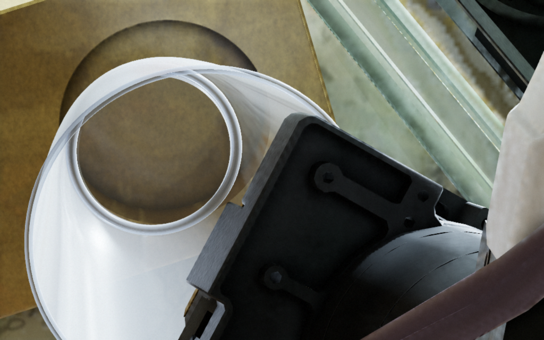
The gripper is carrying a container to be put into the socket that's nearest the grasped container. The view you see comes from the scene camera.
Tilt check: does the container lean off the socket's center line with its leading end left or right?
left
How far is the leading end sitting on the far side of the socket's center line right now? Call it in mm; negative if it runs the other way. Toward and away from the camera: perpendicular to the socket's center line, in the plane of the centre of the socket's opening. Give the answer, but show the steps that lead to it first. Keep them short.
Leading end at (153, 148), socket at (165, 123)
Gap along the axis ≈ 3.1 mm
Pushed straight in, it lands at (152, 145)
Its miss has a component of 18.0 px farther from the camera
Scale that way ≈ 3.45 px/mm
Offset = 18.0 / 3.45 = 5.2 mm
=> +5.2
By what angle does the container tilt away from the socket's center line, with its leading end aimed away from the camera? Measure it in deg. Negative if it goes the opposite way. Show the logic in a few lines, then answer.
If it were straight, the container would be seen about 17° from end-on
It's seen about 14° from end-on
Its tail end leans 17 - 14 = 3° closer to the camera, so its leading end points farther from the camera
=> +3
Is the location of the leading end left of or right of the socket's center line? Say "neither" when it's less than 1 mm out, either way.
left
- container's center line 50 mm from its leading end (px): (177, 192)
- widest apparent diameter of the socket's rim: 212 px
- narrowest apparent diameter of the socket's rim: 202 px
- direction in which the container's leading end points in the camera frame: [-0.17, -0.23, 0.96]
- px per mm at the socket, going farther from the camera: 3.5
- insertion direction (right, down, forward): [-0.13, -0.29, 0.95]
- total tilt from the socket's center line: 4 degrees
